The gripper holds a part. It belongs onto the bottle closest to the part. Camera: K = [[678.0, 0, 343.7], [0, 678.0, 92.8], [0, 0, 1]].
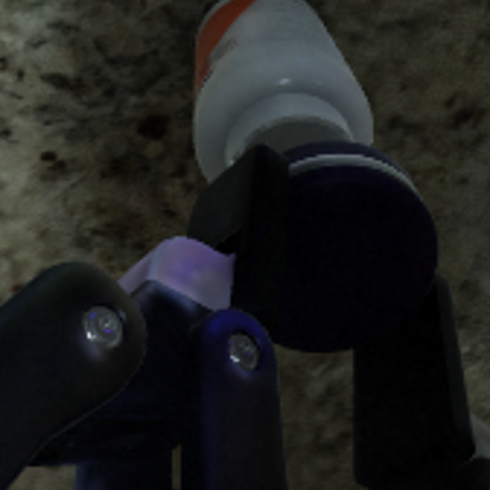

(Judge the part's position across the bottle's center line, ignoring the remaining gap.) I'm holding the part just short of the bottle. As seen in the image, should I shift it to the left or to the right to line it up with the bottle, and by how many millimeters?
To the left, 2.8 mm

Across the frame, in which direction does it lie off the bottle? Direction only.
right

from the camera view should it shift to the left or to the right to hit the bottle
to the left

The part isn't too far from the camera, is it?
No, it isn't.
